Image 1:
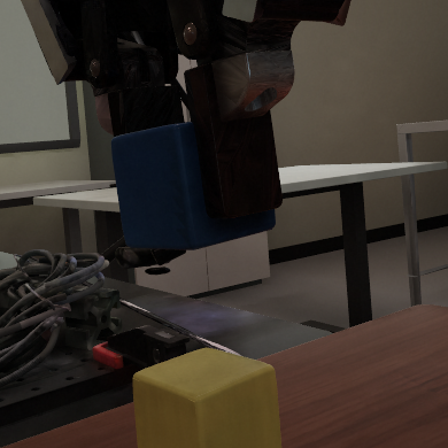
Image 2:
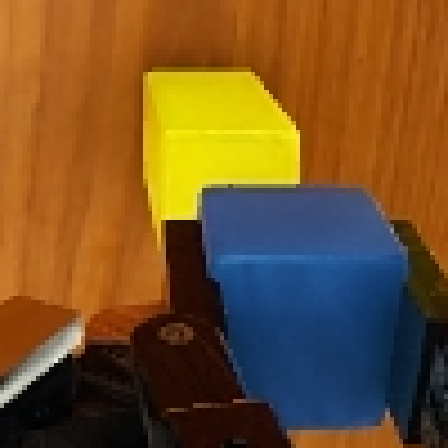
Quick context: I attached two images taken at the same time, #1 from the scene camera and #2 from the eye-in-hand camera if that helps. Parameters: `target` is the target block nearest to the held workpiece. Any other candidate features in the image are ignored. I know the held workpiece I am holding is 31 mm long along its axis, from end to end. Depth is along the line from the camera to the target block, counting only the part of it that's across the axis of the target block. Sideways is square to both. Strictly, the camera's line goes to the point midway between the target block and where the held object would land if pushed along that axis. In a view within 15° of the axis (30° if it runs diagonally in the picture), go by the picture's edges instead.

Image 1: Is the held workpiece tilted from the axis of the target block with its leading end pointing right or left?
Right
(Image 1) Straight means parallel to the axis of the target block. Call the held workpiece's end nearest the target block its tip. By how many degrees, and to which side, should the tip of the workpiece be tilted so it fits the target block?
4° to the left
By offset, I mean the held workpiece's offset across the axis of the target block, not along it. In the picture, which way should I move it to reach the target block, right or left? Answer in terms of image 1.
left
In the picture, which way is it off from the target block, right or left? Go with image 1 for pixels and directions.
right
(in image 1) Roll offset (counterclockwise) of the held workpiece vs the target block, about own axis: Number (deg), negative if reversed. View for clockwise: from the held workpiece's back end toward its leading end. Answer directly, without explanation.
-1
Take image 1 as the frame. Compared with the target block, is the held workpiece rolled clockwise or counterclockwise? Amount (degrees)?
Clockwise, 1°
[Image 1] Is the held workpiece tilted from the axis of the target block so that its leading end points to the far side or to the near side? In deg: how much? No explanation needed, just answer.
Near side, 1°
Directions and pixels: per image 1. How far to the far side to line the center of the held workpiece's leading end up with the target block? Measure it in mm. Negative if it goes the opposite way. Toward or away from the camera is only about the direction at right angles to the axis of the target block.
1.8
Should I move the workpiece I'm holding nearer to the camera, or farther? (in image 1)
I should move it farther.
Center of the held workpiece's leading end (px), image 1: [200, 238]
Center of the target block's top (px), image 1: [202, 367]
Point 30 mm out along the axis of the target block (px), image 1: [193, 259]
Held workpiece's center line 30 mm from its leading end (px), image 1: [184, 128]
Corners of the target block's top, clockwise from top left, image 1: [128, 371], [206, 344], [278, 364], [197, 396]
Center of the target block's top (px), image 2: [231, 198]
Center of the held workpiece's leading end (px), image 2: [277, 262]
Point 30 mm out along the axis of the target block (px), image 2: [255, 253]
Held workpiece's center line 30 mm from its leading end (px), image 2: [302, 348]
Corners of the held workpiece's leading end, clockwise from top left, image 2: [196, 179], [369, 184], [349, 338], [187, 336]
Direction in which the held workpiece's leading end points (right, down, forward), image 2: [0.04, -0.35, 0.94]
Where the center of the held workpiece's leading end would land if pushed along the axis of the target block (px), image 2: [245, 195]
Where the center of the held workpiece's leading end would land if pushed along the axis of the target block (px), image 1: [211, 369]
